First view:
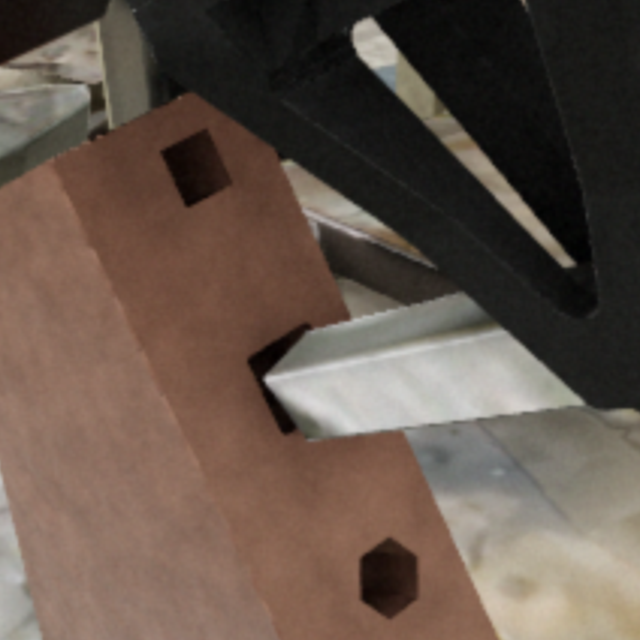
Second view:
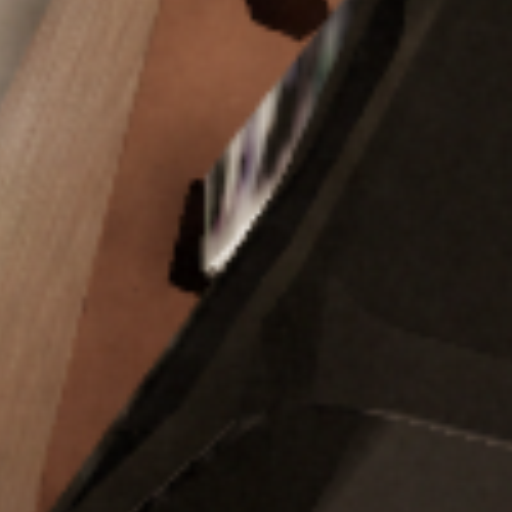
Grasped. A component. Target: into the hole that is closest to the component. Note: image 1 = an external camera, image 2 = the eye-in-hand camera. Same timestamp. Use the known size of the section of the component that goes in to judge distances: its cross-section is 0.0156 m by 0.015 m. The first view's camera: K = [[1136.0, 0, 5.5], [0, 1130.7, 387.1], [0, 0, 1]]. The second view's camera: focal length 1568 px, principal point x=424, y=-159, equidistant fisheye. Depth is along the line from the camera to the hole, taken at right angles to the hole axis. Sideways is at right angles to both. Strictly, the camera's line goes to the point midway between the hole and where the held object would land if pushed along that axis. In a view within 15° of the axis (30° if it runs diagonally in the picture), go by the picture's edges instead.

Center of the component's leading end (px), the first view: x=305, y=386
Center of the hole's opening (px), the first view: x=295, y=378
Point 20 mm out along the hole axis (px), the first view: x=368, y=371
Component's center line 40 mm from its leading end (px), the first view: x=480, y=355
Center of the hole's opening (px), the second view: x=234, y=250
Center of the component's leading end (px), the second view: x=255, y=234
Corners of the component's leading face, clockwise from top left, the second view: x=201, y=173, x=307, y=190, x=310, y=296, x=200, y=281
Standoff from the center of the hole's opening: 3.5 mm
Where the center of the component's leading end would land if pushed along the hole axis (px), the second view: x=244, y=245
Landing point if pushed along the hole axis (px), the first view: x=294, y=387
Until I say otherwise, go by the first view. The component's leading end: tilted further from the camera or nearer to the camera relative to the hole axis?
Nearer
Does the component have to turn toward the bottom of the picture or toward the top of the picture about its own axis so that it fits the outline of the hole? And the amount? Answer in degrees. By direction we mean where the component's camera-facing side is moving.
Up, 11°
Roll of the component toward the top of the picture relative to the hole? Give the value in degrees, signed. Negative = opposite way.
-11
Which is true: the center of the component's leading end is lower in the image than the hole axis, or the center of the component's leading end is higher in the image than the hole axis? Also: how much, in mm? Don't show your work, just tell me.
Lower, 1.7 mm
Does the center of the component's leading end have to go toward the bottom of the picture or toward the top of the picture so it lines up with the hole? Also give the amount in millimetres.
Up, 1.7 mm
